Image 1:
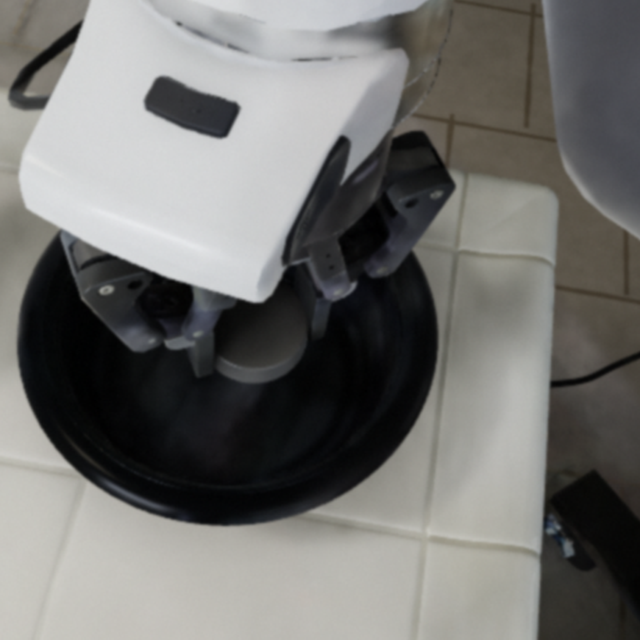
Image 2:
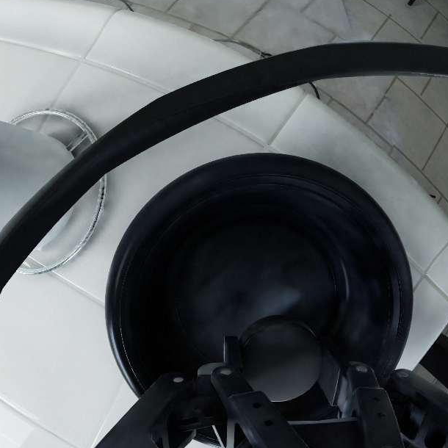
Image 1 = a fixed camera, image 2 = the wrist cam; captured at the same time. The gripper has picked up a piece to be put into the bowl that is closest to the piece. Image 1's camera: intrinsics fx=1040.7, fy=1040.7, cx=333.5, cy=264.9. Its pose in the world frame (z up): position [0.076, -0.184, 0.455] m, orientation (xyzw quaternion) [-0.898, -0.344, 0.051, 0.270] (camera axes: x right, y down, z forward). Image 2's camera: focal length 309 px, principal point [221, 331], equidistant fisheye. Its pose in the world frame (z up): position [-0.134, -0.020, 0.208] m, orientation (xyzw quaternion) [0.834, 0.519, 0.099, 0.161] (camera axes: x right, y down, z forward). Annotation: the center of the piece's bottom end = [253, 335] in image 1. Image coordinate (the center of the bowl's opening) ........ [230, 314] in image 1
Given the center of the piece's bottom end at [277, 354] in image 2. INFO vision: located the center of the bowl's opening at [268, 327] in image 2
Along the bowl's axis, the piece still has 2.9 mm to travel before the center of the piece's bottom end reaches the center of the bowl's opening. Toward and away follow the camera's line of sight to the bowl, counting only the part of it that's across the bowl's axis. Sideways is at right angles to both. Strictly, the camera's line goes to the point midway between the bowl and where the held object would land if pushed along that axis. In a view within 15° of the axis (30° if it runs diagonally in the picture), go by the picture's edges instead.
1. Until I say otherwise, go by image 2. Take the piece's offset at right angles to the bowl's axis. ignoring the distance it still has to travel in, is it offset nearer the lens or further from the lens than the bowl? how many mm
further from the lens, 15 mm
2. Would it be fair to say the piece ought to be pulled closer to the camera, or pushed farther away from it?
pulled
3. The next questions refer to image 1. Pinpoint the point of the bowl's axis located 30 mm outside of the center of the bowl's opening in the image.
[231, 278]
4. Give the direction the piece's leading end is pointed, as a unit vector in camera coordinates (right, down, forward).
[-0.10, 0.52, 0.85]
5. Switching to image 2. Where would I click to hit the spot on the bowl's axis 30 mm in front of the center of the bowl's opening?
[277, 351]
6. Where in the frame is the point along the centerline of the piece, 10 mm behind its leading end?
[280, 362]
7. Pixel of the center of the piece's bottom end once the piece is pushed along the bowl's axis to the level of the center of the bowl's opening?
[276, 352]
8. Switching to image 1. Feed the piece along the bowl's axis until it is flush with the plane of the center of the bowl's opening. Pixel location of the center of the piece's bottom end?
[253, 338]
